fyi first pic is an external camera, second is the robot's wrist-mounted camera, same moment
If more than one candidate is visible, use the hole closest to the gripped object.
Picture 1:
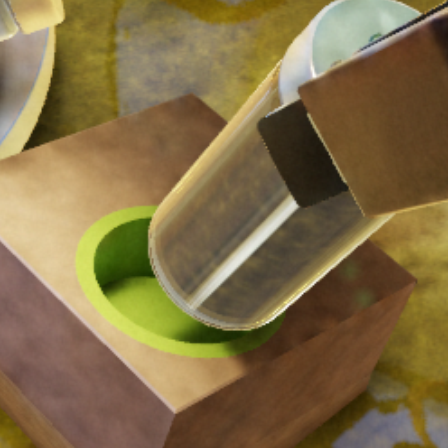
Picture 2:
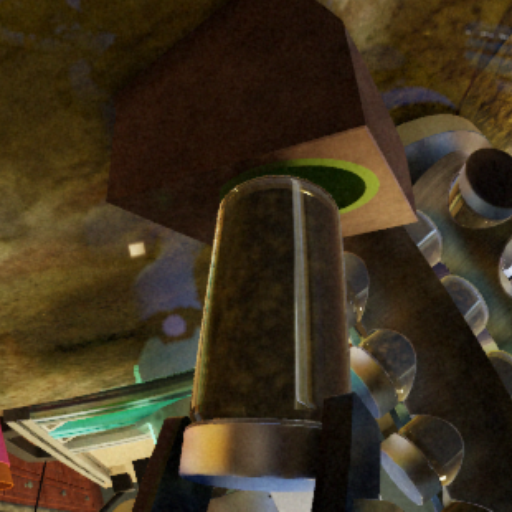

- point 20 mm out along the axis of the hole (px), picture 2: (303,248)
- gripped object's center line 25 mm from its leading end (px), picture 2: (277,273)
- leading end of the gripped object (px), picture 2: (278,214)
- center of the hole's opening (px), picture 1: (182,277)
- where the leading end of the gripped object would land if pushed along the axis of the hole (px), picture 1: (211,279)
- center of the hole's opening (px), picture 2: (299,195)
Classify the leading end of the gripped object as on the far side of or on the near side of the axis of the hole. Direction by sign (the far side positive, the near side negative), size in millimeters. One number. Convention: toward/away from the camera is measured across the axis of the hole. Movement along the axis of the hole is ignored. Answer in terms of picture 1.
3
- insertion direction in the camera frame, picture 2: [-0.01, -0.92, 0.39]
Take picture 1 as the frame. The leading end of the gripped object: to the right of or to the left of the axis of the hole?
right
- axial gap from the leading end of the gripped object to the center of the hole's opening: 7 mm
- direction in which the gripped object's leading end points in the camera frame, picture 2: [0.10, -0.72, 0.68]
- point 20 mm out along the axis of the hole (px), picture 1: (201,223)
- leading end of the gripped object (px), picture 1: (218,260)
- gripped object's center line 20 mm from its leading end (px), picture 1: (251,226)
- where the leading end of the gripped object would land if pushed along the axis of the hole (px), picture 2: (277,195)
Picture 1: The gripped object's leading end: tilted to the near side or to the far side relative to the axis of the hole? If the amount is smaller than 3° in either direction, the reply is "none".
far side
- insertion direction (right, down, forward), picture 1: [-0.24, 0.72, 0.65]
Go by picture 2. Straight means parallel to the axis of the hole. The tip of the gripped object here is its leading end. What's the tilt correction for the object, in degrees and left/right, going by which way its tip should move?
3° left
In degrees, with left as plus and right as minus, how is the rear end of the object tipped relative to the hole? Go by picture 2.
+3°
